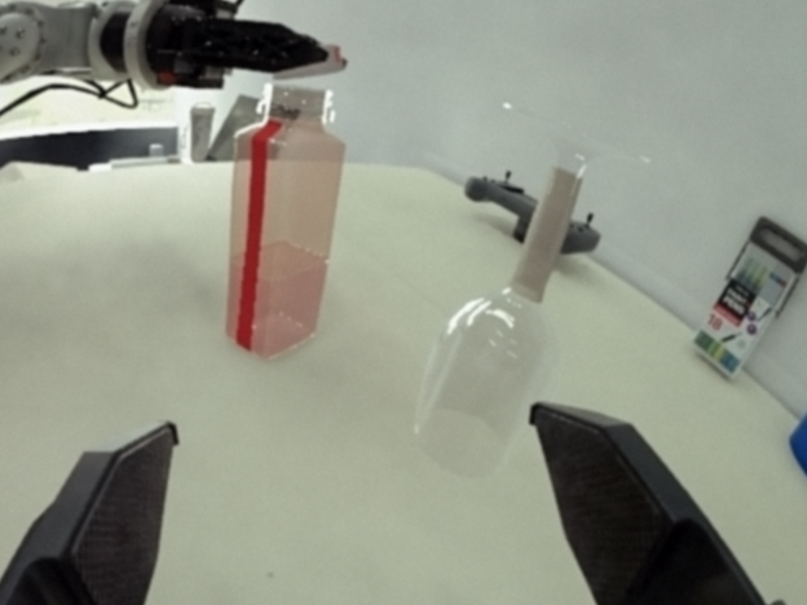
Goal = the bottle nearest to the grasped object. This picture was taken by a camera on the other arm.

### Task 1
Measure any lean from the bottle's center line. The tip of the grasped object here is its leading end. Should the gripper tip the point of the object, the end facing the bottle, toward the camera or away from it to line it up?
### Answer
Away from it

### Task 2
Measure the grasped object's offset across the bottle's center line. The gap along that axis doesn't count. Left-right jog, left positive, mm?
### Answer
3.7 mm

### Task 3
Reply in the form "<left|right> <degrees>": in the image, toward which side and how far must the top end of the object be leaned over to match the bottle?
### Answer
right 16

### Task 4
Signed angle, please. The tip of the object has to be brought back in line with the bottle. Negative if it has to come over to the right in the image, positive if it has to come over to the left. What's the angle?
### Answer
16°
